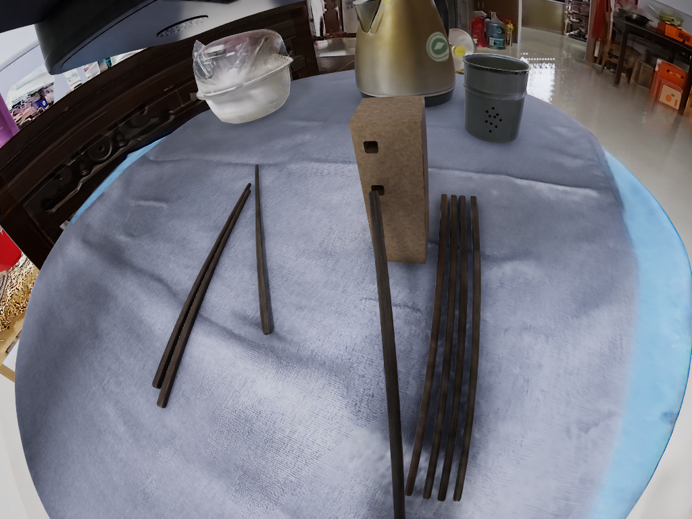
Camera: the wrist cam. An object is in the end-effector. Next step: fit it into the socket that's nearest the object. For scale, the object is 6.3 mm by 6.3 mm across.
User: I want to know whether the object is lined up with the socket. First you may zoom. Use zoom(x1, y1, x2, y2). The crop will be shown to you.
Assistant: zoom(330, 140, 430, 240)
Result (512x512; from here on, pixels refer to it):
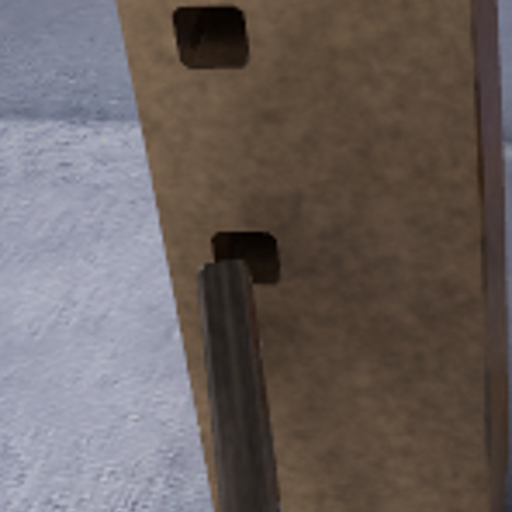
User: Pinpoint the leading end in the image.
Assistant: [223, 270]
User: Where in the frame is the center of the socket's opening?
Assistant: [246, 258]
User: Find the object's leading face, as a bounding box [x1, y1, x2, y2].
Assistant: [195, 251, 251, 288]
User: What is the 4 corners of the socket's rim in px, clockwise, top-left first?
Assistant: [209, 231], [275, 232], [282, 285], [218, 284]
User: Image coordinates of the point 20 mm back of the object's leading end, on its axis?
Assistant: [240, 413]
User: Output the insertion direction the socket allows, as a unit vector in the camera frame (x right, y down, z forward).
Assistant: [0.24, -0.75, 0.61]
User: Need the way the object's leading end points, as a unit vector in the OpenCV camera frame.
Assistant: [-0.04, -0.89, 0.45]
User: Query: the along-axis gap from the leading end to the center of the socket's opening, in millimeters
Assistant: 13.1
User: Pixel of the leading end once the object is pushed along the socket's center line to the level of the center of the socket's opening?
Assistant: [242, 205]
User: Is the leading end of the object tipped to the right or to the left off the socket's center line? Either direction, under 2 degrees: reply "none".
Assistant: left
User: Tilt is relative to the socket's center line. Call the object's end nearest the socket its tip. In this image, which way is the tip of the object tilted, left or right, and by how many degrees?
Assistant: Left, 18 degrees
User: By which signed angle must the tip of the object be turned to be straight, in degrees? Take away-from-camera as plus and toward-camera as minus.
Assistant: +10°
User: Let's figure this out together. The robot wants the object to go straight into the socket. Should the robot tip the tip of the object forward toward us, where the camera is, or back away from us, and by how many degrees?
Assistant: Back away from us, 10 degrees.
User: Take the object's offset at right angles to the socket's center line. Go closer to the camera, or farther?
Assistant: Farther.
